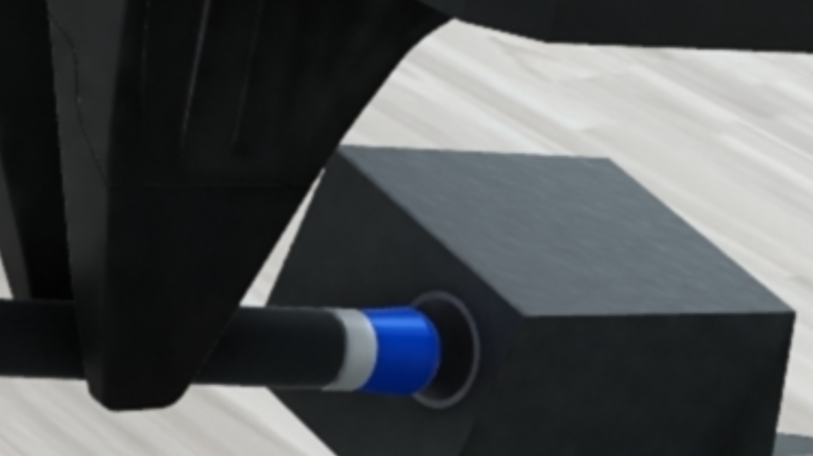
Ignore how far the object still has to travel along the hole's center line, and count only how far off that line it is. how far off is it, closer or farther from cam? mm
closer, 0.8 mm

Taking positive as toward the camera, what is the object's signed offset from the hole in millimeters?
+0.8 mm

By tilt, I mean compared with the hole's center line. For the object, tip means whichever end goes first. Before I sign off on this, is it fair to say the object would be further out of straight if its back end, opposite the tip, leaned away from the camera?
Yes

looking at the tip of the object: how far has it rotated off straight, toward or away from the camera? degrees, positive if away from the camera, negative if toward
-5°

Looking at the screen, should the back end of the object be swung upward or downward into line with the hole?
downward

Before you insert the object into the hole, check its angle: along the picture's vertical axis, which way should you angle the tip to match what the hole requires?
Up
